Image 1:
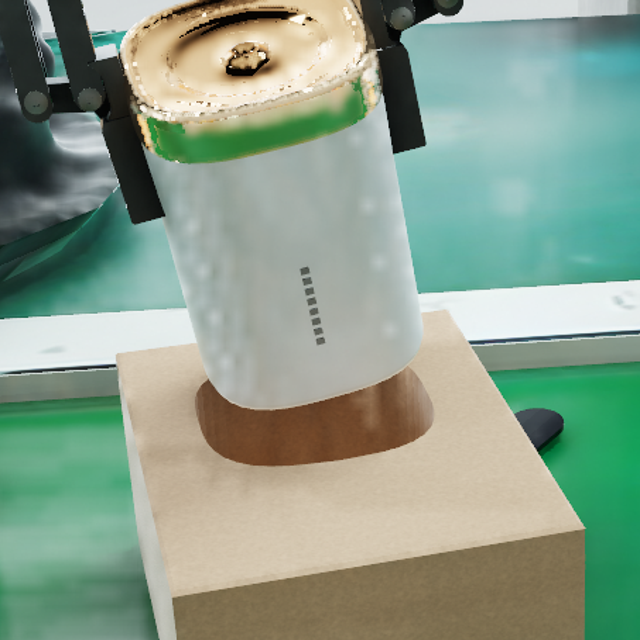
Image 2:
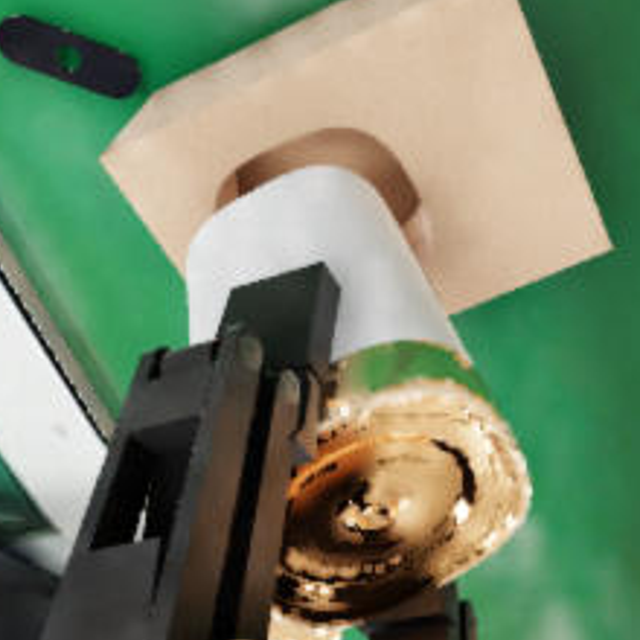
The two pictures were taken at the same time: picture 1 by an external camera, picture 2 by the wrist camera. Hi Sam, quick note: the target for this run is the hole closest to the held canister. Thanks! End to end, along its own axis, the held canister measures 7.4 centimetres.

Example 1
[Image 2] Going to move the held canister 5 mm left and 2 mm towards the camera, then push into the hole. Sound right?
No. That move goes the wrong way. Tilt the held canister's back end 14° left, pivoting on its leading end. Shift the held canister 5 mm right and 2 mm towards the camera. Then push it straight in.
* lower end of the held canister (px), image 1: (310, 336)
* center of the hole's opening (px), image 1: (313, 405)
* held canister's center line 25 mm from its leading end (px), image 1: (289, 245)
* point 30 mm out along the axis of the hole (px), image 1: (305, 283)
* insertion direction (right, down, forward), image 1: [0.01, 0.88, 0.47]
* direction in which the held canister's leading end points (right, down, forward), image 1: [0.11, 0.75, 0.65]
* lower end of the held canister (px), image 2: (302, 262)
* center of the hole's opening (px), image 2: (325, 228)
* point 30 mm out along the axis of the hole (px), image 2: (318, 292)
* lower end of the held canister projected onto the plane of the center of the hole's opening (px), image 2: (307, 232)
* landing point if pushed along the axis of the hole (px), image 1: (314, 395)
